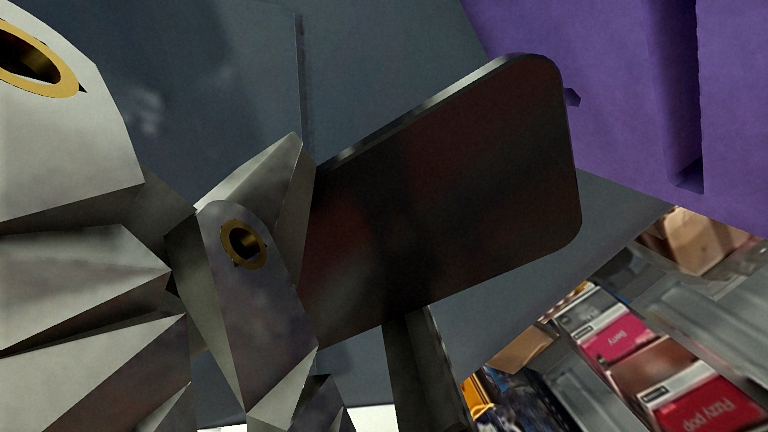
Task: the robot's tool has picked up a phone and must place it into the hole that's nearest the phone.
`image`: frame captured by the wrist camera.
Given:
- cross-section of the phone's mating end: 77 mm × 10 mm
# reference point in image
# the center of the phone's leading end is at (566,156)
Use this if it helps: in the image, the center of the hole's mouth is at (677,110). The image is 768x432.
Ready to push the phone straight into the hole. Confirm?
Not yet. Tilt the phone's rear end 15 deg down in the image, pivoting on its leading end. Shift the phone 10.4 mm down in the image and 3.2 mm farther from the camera. Then slide it straight in.
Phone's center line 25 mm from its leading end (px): (494,191)
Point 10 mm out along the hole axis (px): (648,133)
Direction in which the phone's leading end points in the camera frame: [0.87, -0.45, -0.21]
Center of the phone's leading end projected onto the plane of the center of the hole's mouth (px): (653,84)
